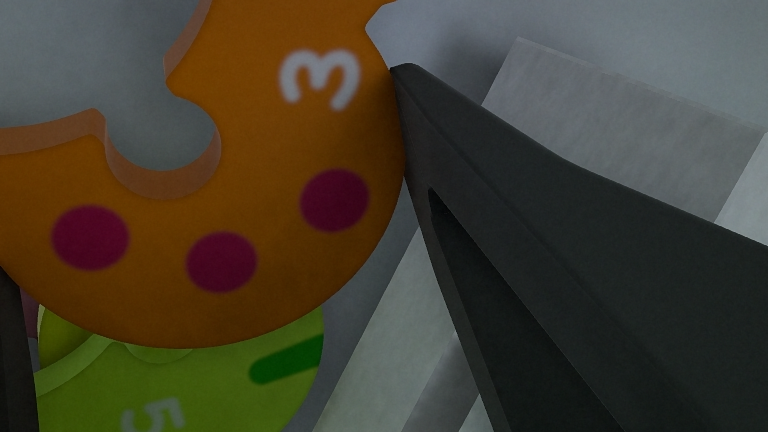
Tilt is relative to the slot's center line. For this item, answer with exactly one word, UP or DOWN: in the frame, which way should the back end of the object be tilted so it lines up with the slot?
DOWN
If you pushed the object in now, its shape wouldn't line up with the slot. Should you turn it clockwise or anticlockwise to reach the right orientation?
Turn it anticlockwise.
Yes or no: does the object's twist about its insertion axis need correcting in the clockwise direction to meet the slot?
No
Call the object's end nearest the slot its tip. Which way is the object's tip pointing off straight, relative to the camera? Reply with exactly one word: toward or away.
toward
